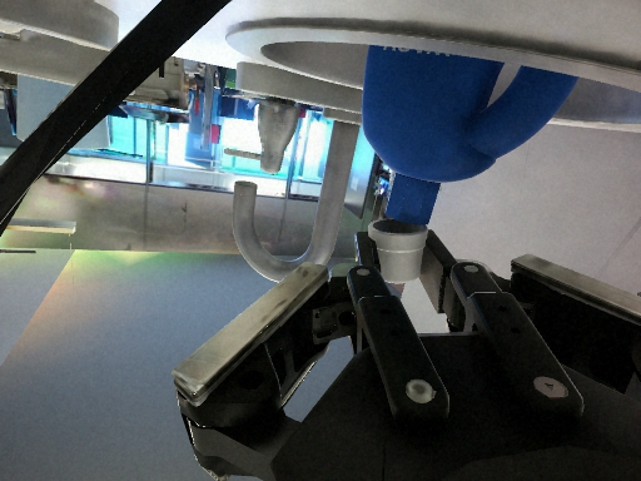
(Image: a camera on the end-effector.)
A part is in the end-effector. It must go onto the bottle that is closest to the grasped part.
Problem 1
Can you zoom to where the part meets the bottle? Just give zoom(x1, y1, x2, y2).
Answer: zoom(350, 180, 480, 310)
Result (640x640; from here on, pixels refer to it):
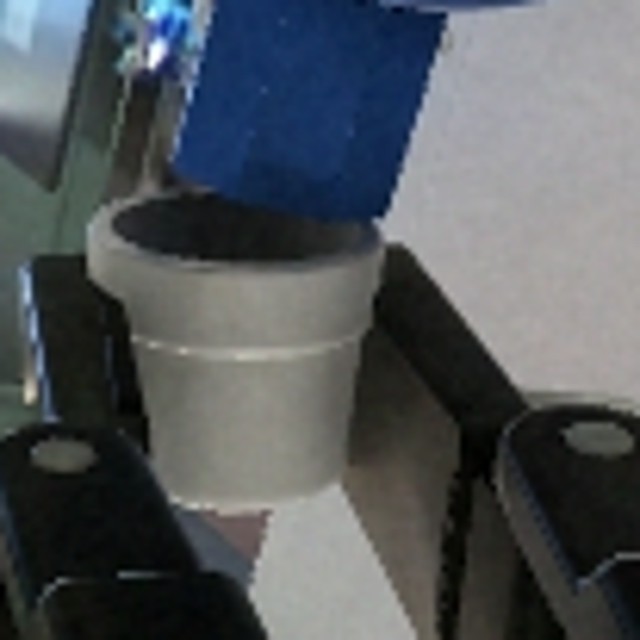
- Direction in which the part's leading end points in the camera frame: [-0.02, -0.95, -0.32]
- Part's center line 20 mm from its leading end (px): (224, 435)
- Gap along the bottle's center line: 4 mm
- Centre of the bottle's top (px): (277, 184)
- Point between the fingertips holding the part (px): (209, 336)
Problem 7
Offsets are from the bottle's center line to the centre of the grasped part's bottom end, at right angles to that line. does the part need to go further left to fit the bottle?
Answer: no
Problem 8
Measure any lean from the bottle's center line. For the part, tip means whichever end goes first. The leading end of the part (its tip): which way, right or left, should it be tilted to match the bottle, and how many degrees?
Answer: Right, 11°
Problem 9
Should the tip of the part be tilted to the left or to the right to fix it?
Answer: The tip should be tilted to the right.
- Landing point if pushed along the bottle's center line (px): (244, 186)
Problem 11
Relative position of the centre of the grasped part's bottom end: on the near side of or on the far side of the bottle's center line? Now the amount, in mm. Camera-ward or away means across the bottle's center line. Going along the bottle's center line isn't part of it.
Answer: Unclear from this view: probably between 5 mm to the near side and 6 mm to the far side. A closer look or another angle would help.
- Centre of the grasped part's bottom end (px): (234, 226)
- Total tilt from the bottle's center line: 12°
